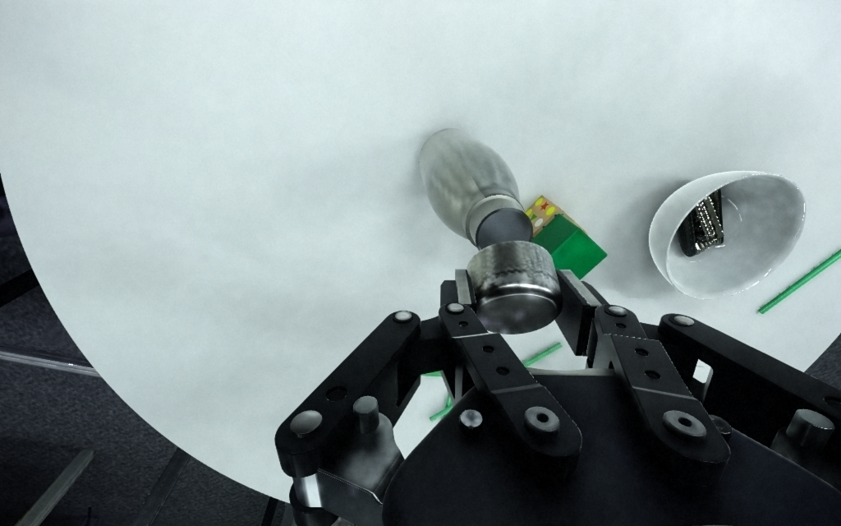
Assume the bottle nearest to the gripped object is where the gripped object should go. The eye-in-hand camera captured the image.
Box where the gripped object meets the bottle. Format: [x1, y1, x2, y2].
[390, 150, 570, 330]
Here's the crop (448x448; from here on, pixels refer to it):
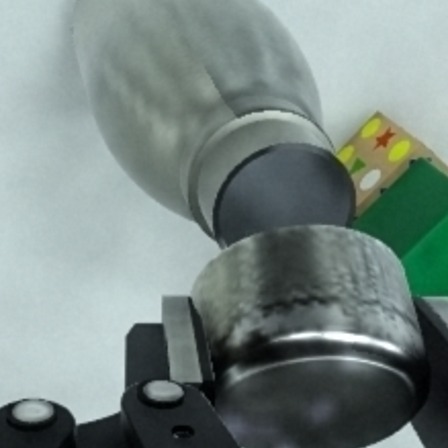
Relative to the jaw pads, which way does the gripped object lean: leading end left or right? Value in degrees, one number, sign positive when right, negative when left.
0
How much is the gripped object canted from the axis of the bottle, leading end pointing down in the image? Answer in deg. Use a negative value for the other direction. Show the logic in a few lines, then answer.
Leading end at (294, 290)
20 mm back along its center line: (308, 379)
If it were straight, that would be at (328, 343)
The difference has a component of 41.6 px down in the image
At about 5.07 px/mm, that's 41.6 / 5.07 = 8.2 mm
Its rear end leans asin(8.2 / 20) = 24° that way, so its leading end points up in the image
So: -24
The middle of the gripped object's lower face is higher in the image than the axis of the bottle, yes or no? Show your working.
Leading end at (294, 290), bottle at (284, 212)
Gap along the axis ≈ 31.5 mm
Pushed straight on, it lands at (253, 226)
Its miss has a component of 13.0 px down in the image
Scale that way ≈ 4.24 px/mm
Offset = 13.0 / 4.24 = 3.1 mm
So: No
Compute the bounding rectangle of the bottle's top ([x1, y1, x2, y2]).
[212, 142, 356, 277]
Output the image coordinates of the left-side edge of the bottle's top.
(211, 214)
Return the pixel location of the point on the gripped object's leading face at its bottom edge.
(277, 350)
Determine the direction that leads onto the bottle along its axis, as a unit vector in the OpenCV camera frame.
[-0.06, -0.44, 0.90]
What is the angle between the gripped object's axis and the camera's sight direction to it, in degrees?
52 degrees
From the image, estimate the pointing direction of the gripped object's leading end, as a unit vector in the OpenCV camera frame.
[0.03, -0.77, 0.64]
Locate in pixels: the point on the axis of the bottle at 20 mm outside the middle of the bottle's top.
(312, 249)
